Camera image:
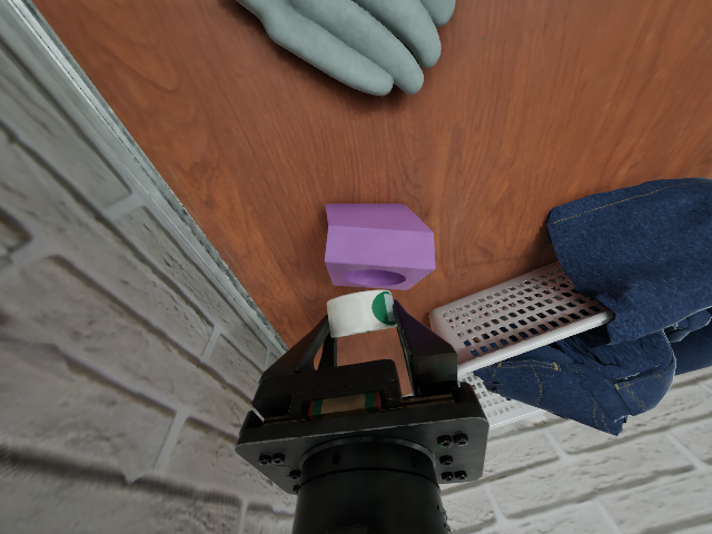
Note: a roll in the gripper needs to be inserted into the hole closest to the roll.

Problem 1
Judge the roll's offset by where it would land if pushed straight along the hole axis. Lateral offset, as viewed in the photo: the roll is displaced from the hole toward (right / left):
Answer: Left

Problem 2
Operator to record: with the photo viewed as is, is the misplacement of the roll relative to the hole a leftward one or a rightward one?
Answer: Leftward

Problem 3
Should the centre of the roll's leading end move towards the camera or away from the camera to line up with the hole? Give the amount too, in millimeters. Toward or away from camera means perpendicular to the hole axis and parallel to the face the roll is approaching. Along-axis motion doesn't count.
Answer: Can't tell exactly from this view: somewhere between 2.0 mm towards and 14.0 mm away. A closer look or another angle would help.

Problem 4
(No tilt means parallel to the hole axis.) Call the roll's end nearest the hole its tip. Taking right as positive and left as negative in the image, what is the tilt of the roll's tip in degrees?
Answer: -13.0°

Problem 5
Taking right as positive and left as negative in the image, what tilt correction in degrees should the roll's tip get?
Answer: 13.0°
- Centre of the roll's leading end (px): (358, 297)
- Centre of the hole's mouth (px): (374, 278)
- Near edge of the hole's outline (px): (375, 269)
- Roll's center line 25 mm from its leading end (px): (364, 328)
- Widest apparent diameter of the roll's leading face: 65 px
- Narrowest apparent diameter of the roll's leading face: 10 px
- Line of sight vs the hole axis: 75.4°
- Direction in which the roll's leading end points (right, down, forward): [-0.16, -0.94, 0.29]
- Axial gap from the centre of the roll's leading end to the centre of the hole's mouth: 18.5 mm
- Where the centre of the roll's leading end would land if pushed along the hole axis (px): (360, 276)
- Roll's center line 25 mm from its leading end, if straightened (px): (356, 328)
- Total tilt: 13.0°
